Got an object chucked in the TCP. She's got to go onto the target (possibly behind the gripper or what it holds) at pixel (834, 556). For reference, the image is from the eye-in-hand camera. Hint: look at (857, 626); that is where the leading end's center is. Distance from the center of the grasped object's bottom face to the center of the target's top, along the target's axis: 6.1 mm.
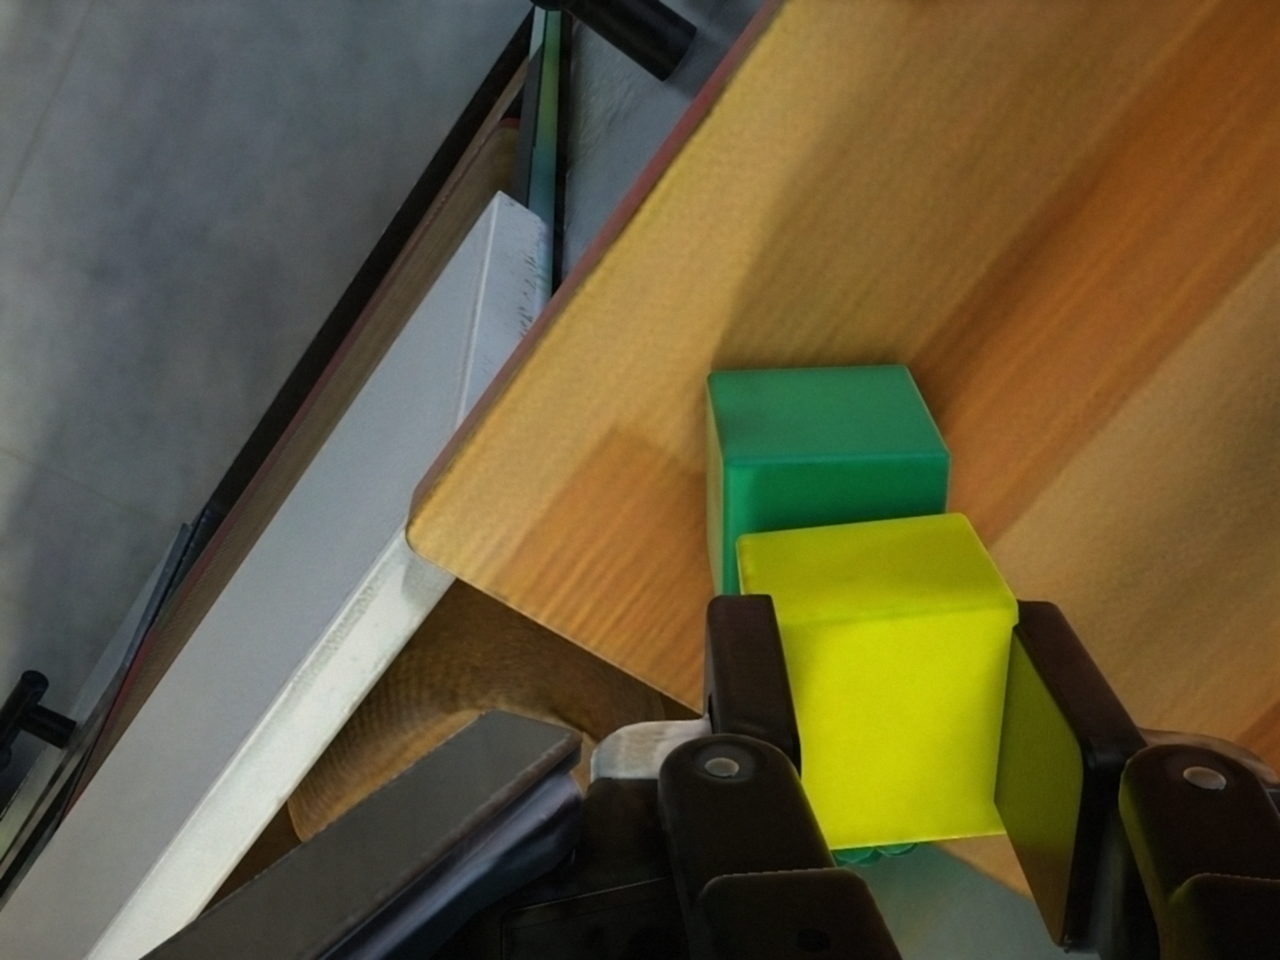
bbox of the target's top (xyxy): [724, 453, 952, 651]
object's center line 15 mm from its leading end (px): (873, 676)
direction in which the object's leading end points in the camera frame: [0.01, -0.31, 0.95]
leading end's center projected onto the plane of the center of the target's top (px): (849, 601)
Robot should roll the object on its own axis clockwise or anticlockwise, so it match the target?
clockwise
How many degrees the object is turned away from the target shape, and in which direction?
5° counterclockwise
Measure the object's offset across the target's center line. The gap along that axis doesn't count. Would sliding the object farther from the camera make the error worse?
Yes
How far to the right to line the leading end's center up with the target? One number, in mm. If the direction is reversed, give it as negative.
-0.2
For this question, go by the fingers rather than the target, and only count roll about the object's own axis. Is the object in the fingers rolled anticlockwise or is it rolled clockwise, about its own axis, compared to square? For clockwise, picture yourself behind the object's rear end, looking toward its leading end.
anticlockwise
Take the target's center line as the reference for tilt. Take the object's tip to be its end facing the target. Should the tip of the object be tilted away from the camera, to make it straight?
No
